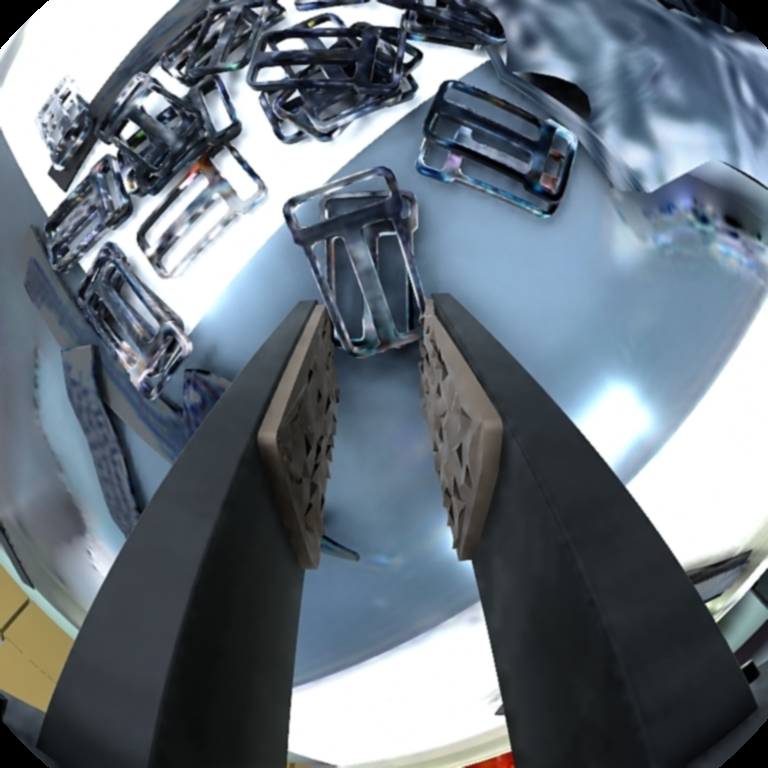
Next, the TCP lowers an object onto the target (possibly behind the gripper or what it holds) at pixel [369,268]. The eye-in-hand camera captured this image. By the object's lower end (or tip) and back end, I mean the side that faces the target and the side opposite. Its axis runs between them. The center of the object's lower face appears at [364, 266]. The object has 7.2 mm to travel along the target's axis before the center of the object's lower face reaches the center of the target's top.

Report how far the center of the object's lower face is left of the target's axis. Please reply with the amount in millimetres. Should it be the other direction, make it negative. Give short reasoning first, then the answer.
Lower end at [364, 266], target at [369, 268]
Gap along the axis ≈ 7.2 mm
Pushed straight on, it lands at [366, 269]
Its miss has a component of 3.2 px left
Scale that way ≈ 4.61 px/mm
Offset = 3.2 / 4.61 = 0.7 mm
So: 0.7
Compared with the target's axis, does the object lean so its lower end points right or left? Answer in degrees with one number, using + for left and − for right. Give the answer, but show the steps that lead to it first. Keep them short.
Lower end at [364, 266]
10 mm back along its center line: [363, 276]
If it were straight, that would be at [361, 261]
The difference has a component of 2.2 px right
At about 5.9 px/mm, that's 2.2 / 5.9 = 0.4 mm
Its back end leans asin(0.4 / 10) = 2° that way, so its lower end points left
So: 2
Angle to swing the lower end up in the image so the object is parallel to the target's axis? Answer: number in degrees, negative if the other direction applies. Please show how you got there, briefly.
Lower end at [364, 266]
10 mm back along its center line: [363, 276]
If it were straight, that would be at [361, 261]
The difference has a component of 14.8 px down in the image
At about 5.79 px/mm, that's 14.8 / 5.79 = 2.6 mm
Its back end leans asin(2.6 / 10) = 15° that way, so its lower end points up in the image
So: -15
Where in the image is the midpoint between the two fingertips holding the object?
[377, 353]
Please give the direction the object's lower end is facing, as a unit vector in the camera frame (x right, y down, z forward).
[-0.04, -0.49, 0.87]
